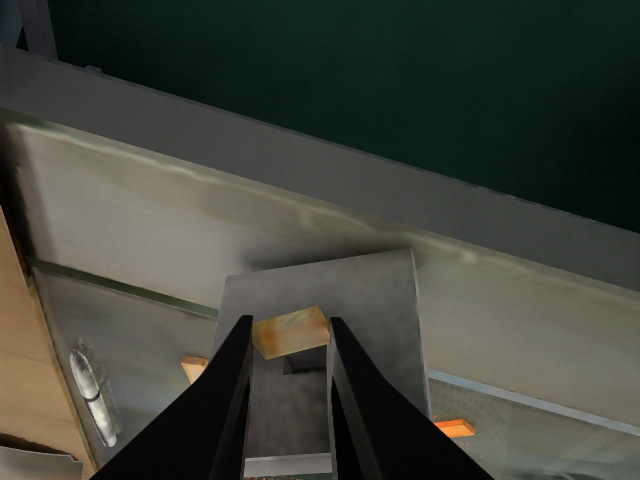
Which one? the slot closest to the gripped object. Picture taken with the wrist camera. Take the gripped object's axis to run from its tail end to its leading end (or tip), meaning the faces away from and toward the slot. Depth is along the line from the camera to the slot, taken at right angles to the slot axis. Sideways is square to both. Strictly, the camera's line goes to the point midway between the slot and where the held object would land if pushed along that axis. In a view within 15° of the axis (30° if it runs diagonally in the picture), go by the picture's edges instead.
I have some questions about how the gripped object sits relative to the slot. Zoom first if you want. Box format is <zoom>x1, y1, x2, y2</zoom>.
<zoom>220, 270, 410, 460</zoom>
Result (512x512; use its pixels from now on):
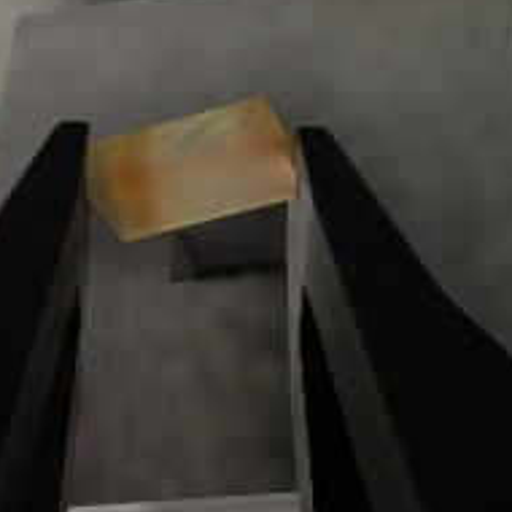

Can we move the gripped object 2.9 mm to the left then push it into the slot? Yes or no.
No. That move goes the wrong way. Swing the gripped object's tail end 4° to the right, pivoting on its leading end. Turn it 6° clockwise, as seen from its tail end. Shift the gripped object 2.9 mm to the right. Then slide it straight in.

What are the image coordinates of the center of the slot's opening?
[270, 247]

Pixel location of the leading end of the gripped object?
[214, 203]

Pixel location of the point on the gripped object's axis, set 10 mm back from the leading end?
[175, 149]

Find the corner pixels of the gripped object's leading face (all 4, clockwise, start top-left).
[123, 212], [305, 165], [308, 194], [123, 241]

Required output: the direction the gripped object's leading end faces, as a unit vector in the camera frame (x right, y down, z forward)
[0.33, 0.64, 0.69]

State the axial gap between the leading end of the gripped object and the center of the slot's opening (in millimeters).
12.0

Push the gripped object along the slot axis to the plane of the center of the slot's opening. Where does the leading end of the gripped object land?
[248, 265]
